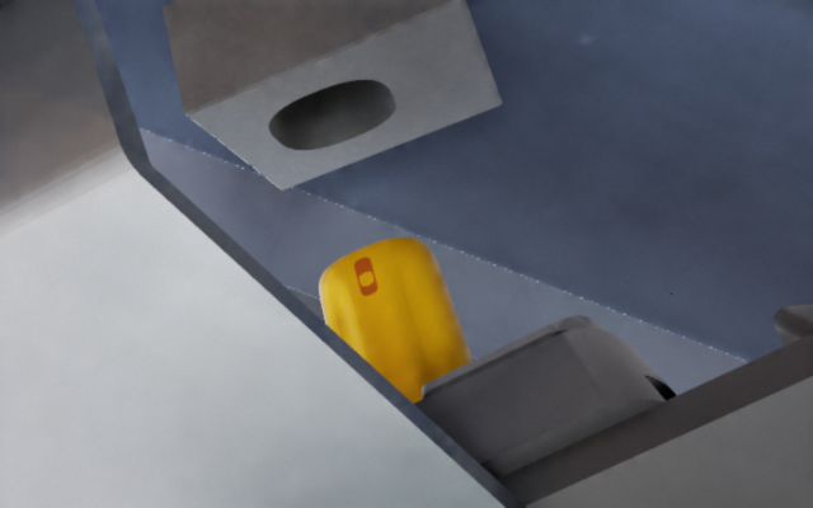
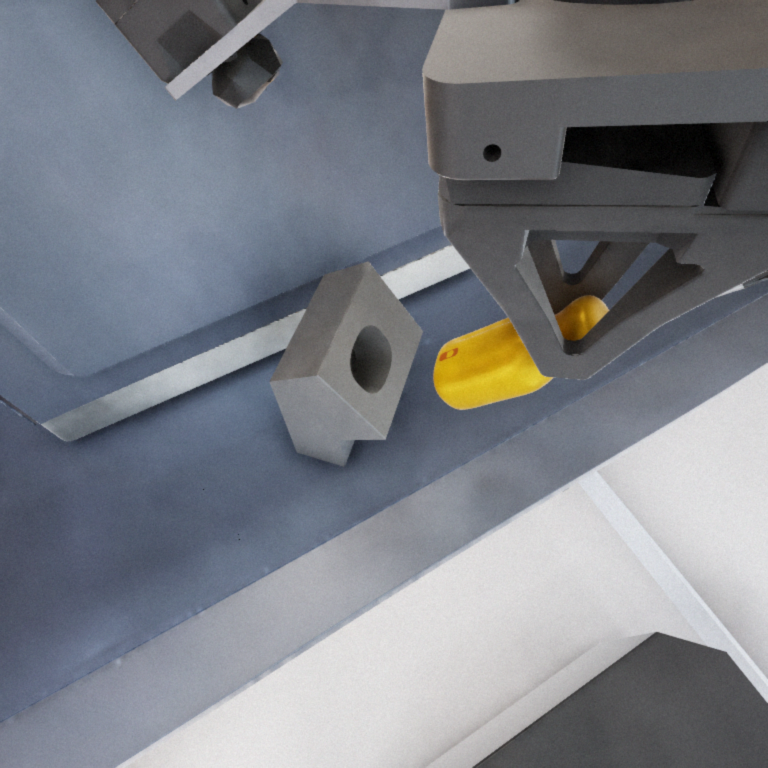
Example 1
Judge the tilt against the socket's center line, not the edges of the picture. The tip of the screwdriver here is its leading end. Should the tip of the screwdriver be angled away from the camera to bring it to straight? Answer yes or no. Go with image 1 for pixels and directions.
no
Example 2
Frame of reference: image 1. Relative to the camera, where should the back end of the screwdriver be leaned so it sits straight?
Away from the camera
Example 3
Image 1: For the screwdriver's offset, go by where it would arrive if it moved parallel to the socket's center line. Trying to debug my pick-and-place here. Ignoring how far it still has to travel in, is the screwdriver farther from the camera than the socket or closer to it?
Farther
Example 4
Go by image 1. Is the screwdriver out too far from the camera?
Yes
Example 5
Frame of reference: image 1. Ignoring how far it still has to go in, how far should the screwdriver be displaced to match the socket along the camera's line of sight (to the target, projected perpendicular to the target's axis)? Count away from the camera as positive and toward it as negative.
-14 mm
